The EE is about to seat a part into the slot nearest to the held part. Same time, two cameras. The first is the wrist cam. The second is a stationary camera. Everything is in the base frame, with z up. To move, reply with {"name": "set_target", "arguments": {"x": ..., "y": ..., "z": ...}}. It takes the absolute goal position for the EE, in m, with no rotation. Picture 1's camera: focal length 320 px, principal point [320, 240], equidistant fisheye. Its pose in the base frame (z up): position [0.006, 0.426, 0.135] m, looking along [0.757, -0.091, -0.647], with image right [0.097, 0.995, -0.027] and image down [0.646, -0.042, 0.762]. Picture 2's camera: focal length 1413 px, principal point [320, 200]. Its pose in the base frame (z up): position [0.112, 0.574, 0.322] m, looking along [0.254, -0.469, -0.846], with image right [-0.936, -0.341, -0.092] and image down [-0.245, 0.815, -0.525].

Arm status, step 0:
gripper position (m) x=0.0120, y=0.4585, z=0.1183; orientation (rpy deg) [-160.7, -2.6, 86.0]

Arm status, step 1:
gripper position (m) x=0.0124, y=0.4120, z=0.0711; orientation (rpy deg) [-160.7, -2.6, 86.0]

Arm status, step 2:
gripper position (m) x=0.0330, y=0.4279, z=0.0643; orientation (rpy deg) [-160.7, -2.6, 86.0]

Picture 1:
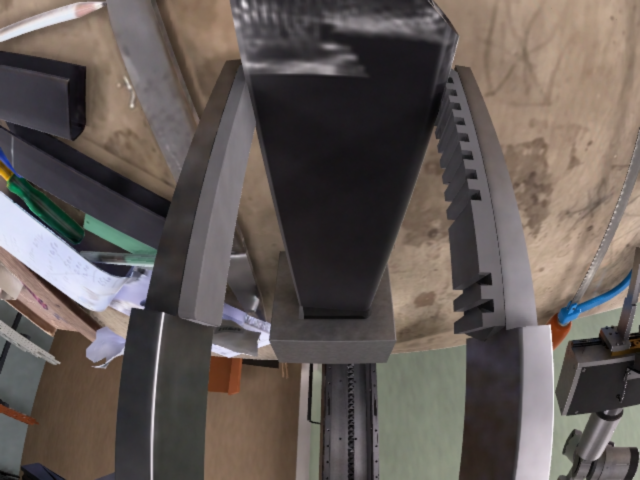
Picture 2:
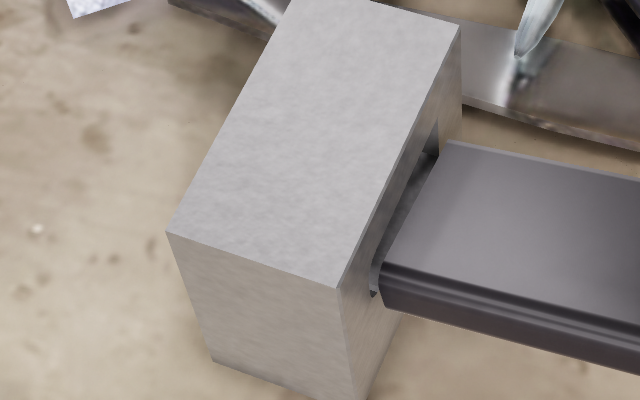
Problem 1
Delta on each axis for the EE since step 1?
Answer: x=0.0206, y=0.0159, z=-0.0068
